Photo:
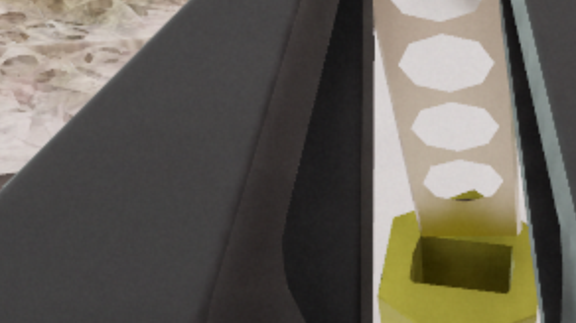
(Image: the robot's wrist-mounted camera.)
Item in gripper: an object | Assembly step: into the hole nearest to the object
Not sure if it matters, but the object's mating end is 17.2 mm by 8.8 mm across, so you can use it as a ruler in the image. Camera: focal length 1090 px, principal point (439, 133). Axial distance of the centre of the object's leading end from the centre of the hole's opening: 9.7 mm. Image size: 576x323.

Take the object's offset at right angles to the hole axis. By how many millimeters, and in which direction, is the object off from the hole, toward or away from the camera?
3 mm away from the camera

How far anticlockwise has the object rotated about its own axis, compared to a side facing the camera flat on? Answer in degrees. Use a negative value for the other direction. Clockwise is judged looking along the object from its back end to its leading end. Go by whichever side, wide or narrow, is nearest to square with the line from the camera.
-7.1

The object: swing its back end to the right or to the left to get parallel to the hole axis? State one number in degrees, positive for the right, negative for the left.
+4.1

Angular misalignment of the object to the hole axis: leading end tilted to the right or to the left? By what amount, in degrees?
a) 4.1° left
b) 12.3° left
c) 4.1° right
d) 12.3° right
c

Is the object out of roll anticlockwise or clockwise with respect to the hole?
Anticlockwise

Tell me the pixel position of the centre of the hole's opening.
(462, 264)

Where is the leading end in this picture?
(470, 218)

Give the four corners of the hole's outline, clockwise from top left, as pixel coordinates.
(416, 234), (516, 246), (510, 294), (407, 281)

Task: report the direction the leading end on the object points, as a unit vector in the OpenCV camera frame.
[0.09, 0.57, 0.82]

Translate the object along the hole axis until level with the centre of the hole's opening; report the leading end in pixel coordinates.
(470, 246)

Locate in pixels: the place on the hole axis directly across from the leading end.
(462, 236)

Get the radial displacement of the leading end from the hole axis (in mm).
4
